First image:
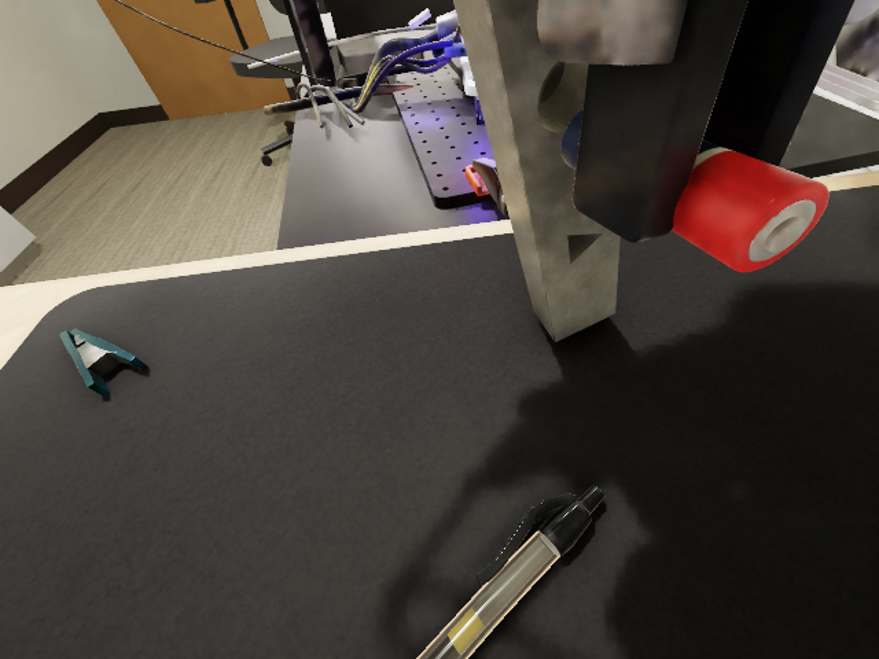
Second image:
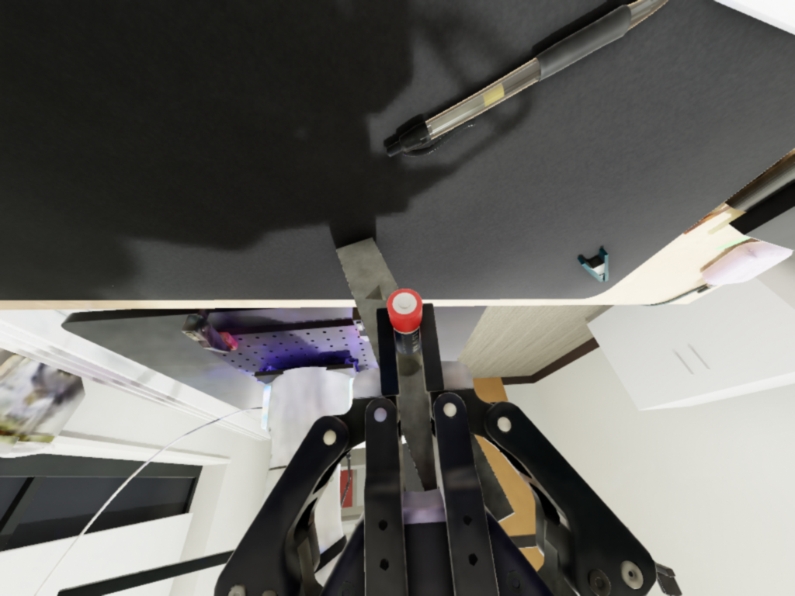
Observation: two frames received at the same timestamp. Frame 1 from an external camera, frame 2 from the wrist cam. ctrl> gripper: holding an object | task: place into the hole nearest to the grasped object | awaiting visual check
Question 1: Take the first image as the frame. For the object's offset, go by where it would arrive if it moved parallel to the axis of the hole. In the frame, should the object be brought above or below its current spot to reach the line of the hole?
Above
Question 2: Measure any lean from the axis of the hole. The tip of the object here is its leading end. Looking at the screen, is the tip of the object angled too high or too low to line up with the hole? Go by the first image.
Too low
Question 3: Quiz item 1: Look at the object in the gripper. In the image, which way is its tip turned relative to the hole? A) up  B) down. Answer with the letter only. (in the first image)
B
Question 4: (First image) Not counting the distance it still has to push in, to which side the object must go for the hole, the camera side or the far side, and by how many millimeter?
To the camera side, 1 mm.
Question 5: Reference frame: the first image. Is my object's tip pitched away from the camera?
Yes.
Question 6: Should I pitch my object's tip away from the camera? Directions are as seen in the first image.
No.
